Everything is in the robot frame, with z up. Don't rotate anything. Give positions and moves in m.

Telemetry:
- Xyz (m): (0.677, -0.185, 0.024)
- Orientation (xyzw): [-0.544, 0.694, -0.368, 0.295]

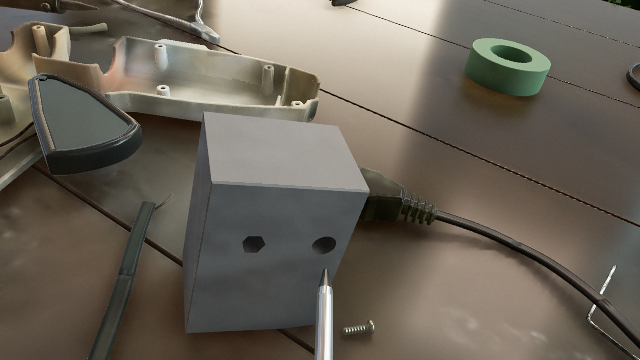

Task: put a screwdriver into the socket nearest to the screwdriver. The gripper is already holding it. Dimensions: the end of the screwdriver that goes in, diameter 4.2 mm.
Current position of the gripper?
(0.677, -0.185, 0.024)

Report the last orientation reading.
[-0.544, 0.694, -0.368, 0.295]
